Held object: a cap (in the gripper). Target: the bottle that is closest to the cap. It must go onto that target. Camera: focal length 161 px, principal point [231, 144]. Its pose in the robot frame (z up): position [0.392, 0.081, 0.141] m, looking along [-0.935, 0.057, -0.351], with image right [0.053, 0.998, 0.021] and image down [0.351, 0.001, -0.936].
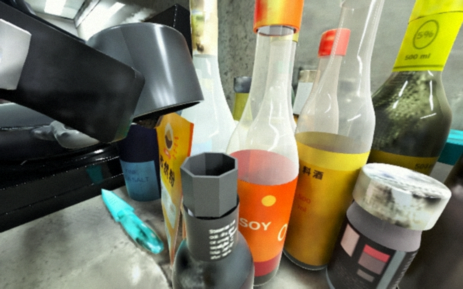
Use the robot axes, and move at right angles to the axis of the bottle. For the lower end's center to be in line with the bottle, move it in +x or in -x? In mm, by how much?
-x, 5.1 mm
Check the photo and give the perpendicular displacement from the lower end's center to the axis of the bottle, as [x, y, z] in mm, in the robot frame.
[-5.1, 17.4, 0.0]
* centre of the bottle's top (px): [210, 162]
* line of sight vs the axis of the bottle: 63 degrees
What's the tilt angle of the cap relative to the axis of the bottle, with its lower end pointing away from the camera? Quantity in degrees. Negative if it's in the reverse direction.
-12
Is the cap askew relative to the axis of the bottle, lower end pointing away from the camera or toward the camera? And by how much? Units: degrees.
toward, 12 degrees
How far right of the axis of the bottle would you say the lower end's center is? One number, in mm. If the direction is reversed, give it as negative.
-18.0
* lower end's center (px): [164, 112]
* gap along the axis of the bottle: 24.9 mm
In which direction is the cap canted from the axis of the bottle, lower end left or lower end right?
right
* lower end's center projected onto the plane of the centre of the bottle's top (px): [171, 168]
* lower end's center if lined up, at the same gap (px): [209, 111]
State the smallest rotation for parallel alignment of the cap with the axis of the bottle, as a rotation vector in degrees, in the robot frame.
[-17, 8, 0]
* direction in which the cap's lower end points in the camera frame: [0.27, 0.94, 0.22]
